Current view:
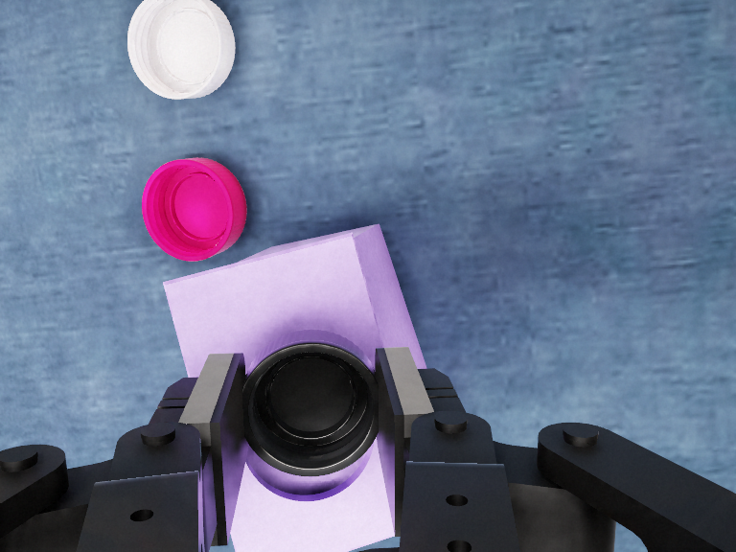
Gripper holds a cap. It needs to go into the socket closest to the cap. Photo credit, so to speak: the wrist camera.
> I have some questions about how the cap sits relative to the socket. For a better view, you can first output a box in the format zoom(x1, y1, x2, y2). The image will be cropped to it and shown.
zoom(70, 152, 470, 552)
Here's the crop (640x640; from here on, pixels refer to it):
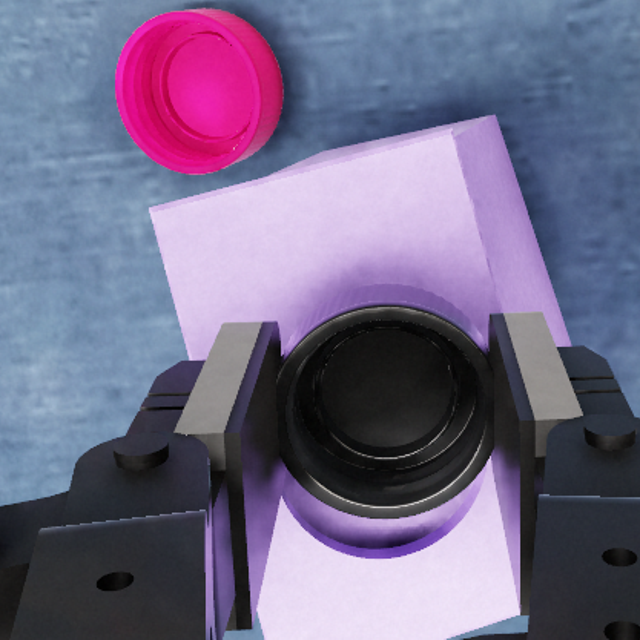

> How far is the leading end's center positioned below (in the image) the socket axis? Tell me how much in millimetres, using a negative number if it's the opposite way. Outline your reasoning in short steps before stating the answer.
Leading end at (386, 383), socket at (381, 449)
Gap along the axis ≈ 5.5 mm
Pushed straight in, it lands at (384, 380)
Its miss has a component of 69.5 px toward the top of the picture
Scale that way ≈ 7.28 px/mm
Offset = 69.5 / 7.28 = 9.5 mm
Final answer: -9.5

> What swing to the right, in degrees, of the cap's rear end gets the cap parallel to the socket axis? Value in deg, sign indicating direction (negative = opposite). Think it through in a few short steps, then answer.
Leading end at (386, 383)
10 mm back along its center line: (386, 413)
If it were straight, that would be at (391, 390)
The difference has a component of 4.9 px to the left
At about 7.92 px/mm, that's 4.9 / 7.92 = 0.6 mm
Its rear end leans asin(0.6 / 10) = 3° that way, so its leading end points to the right
Final answer: 3

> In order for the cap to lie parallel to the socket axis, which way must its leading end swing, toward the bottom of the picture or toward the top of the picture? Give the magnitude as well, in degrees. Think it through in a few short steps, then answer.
Leading end at (386, 383)
10 mm back along its center line: (386, 413)
If it were straight, that would be at (391, 390)
The difference has a component of 23.1 px toward the bottom of the picture
At about 7.98 px/mm, that's 23.1 / 7.98 = 2.9 mm
Its rear end leans asin(2.9 / 10) = 17° that way, so its leading end points toward the top of the picture
Final answer: down, 17 degrees

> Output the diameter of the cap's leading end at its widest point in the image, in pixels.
217 px

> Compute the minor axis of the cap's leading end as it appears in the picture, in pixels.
201 px

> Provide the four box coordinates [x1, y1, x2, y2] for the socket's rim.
[272, 341, 488, 558]

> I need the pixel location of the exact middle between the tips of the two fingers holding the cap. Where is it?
(386, 407)

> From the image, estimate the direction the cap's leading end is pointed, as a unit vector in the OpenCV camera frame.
[-0.07, -0.23, 0.97]

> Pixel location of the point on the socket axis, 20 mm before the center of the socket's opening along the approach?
(391, 473)
